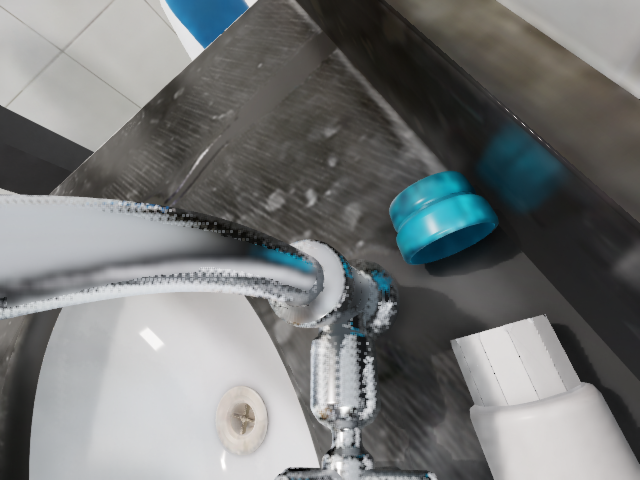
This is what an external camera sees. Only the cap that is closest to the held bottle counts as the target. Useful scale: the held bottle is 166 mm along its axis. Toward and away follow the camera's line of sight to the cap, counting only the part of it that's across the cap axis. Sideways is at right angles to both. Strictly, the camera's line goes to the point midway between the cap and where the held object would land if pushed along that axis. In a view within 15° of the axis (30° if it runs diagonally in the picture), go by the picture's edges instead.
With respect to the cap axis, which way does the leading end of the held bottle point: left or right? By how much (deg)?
Right, 3°

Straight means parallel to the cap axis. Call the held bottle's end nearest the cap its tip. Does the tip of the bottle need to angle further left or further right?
Further left
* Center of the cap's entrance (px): [451, 244]
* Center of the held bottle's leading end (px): [495, 327]
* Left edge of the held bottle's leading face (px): [450, 340]
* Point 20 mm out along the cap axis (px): [475, 290]
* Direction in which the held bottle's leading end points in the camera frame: [-0.25, -0.89, 0.38]
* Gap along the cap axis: 34.7 mm
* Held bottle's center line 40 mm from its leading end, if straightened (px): [559, 449]
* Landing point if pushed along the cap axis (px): [451, 244]
